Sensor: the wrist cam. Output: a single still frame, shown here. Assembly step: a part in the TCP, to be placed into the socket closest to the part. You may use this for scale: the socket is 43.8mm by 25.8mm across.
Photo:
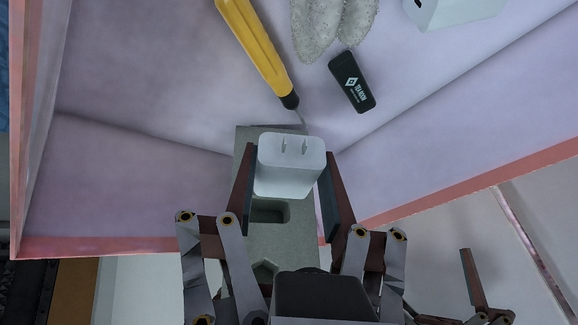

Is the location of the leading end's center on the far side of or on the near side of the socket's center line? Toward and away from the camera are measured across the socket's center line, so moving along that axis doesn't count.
Far side

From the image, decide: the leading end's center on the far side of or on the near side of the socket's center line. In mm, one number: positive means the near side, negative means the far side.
-12.4

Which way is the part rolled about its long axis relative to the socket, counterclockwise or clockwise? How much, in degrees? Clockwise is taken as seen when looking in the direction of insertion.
Clockwise, 2°

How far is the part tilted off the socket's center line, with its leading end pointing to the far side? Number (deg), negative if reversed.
1

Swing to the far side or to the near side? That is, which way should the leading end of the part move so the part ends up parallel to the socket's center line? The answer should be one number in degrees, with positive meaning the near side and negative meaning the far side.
1

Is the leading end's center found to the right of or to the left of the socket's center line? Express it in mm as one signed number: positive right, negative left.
5.6

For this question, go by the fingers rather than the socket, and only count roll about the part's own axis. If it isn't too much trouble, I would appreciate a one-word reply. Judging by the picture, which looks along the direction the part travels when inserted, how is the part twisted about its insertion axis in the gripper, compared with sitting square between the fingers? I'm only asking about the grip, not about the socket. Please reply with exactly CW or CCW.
CCW

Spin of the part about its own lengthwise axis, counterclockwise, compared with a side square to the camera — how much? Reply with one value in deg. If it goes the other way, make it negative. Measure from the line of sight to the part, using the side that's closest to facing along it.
17
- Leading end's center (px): (280, 183)
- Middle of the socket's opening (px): (265, 208)
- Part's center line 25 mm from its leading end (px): (285, 169)
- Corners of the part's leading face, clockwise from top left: (254, 168), (306, 172), (307, 200), (253, 196)
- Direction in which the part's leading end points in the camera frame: [-0.14, 0.46, 0.88]
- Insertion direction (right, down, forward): [-0.15, 0.48, 0.86]
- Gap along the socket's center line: 30.2 mm
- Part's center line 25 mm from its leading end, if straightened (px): (286, 168)
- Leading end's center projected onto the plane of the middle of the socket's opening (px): (275, 198)
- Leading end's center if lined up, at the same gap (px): (269, 195)
